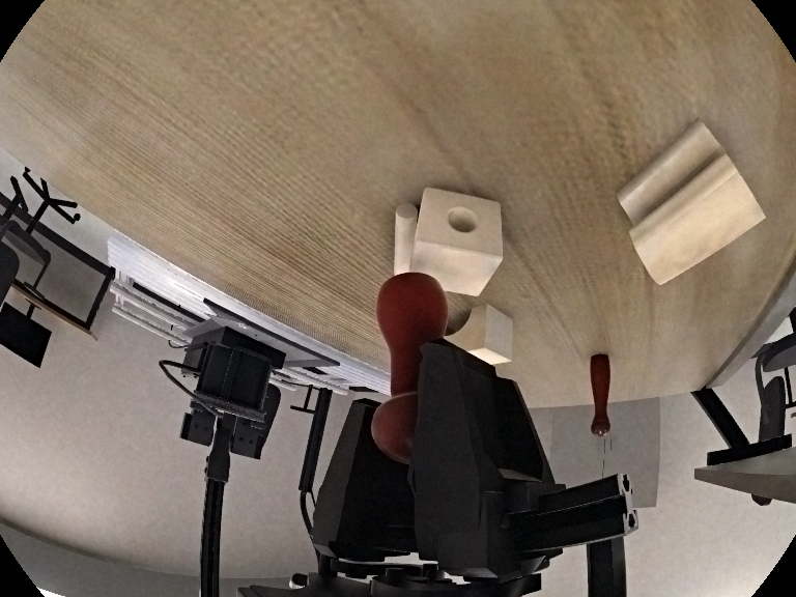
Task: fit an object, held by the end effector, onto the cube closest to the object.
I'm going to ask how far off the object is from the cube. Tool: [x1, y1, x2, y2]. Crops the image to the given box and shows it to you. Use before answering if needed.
[300, 160, 580, 440]
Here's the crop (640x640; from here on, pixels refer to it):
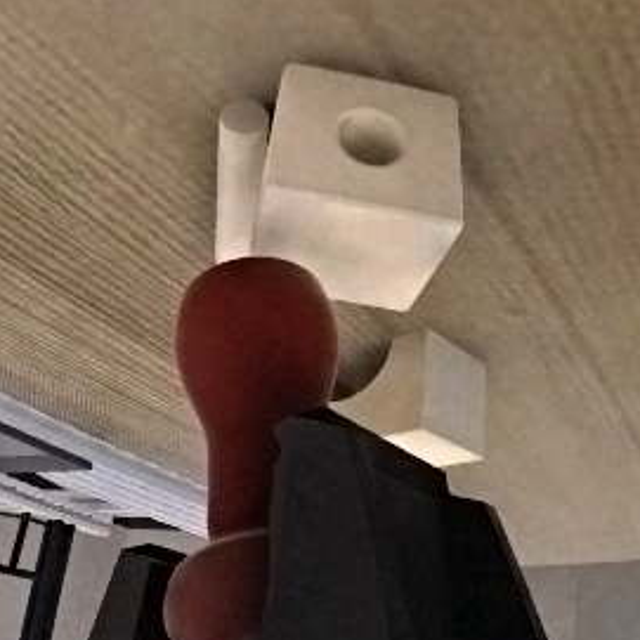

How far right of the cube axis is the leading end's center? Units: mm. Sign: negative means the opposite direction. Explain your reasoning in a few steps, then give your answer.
Leading end at [253, 304], cube at [345, 261]
Gap along the axis ≈ 10.1 mm
Pushed straight on, it lands at [262, 249]
Its miss has a component of 83.7 px left
Scale that way ≈ 6.2 px/mm
Offset = 83.7 / 6.2 = 13.5 mm
So: -13.5

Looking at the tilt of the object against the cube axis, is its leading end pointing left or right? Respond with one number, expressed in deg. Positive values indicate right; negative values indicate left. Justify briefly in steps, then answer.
Leading end at [253, 304]
30 mm back along its center line: [268, 479]
If it were straight, that would be at [220, 492]
The difference has a component of 46.9 px right
At about 7.39 px/mm, that's 46.9 / 7.39 = 6.3 mm
Its back end leans asin(6.3 / 30) = 12° that way, so its leading end points left
So: -12

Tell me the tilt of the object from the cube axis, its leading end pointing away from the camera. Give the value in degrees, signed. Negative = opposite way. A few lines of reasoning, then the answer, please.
If it were straight, the object would be seen about 62° from end-on
It's seen about 50° from end-on
Its back end leans 62 - 50 = 12° towards the camera, so its leading end points away from the camera
So: 12

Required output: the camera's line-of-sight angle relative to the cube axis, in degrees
58

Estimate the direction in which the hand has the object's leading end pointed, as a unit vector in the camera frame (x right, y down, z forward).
[-0.05, -0.78, 0.63]
